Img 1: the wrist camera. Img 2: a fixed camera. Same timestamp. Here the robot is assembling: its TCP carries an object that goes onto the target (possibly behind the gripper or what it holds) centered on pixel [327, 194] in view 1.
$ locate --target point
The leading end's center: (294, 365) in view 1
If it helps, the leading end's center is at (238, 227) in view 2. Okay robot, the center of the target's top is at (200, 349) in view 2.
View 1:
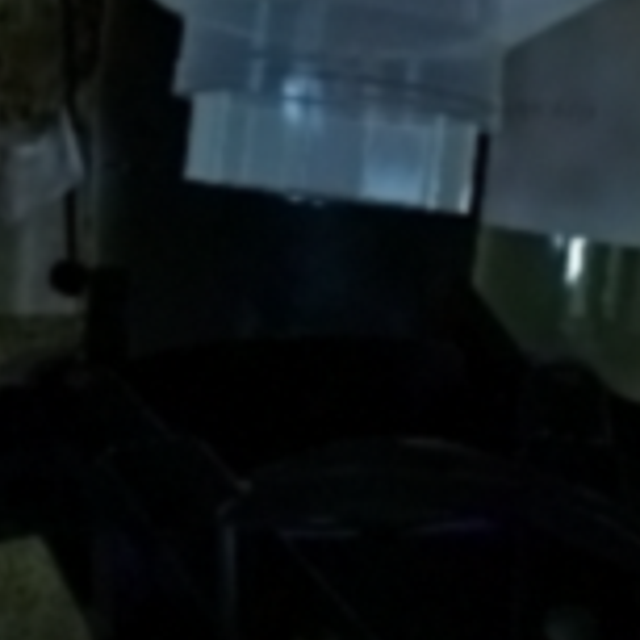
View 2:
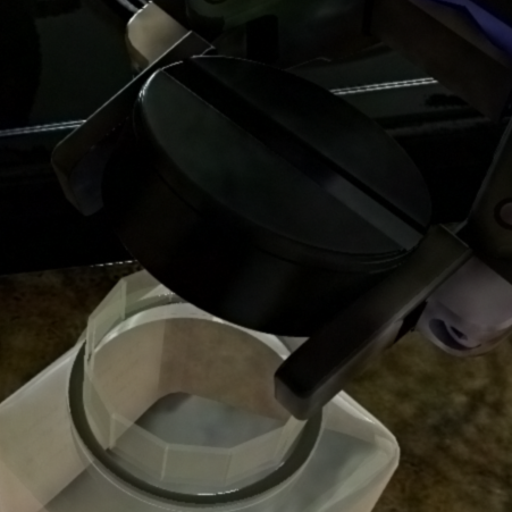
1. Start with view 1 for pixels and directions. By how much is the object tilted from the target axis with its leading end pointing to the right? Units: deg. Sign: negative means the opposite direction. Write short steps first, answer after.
Leading end at (294, 365)
10 mm back along its center line: (296, 426)
If it were straight, that would be at (286, 424)
The difference has a component of 10.5 px to the right
At about 6.12 px/mm, that's 10.5 / 6.12 = 1.7 mm
Its tail end leans asin(1.7 / 10) = 10° that way, so its leading end points to the left
=> -10
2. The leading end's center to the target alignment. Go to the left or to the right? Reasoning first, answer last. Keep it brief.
Leading end at (294, 365), target at (327, 194)
Gap along the axis ≈ 28.0 mm
Pushed straight on, it lands at (316, 194)
Its miss has a component of 10.4 px to the left
Scale that way ≈ 6.01 px/mm
Offset = 10.4 / 6.01 = 1.7 mm
=> right
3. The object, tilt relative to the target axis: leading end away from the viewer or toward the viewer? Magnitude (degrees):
20° away
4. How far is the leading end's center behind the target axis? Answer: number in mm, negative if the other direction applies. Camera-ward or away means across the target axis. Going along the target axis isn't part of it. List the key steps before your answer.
View 1: leading end at (294, 365), target at (327, 194)
View 2: leading end at (238, 227), target at (200, 349)
Let g be the gap along the axis, d the offset away from view 1's camera, and s the offset to the right in view 1
s ≈ -1.7 mm
In view 1 it looks 28.2 mm out along the axis: 1.0 g - 0.02 d = 28.2
In view 2 it looks 23.9 mm out along the axis: 0.55 g - 0.75 d - 0.36 s = 23.9
Solving: g = 28.0 mm, d = -10.5 mm
=> -10.5
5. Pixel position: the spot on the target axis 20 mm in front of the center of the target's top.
(312, 310)
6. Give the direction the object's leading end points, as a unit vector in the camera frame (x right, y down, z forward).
[0.00, -0.95, 0.32]
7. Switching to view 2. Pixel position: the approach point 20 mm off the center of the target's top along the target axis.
(210, 292)
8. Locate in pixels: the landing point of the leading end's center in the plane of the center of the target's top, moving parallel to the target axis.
(221, 312)
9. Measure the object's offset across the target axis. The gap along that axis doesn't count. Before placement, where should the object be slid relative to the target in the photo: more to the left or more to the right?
It should be slid more to the left.
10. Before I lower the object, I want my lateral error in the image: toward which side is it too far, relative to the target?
The right.
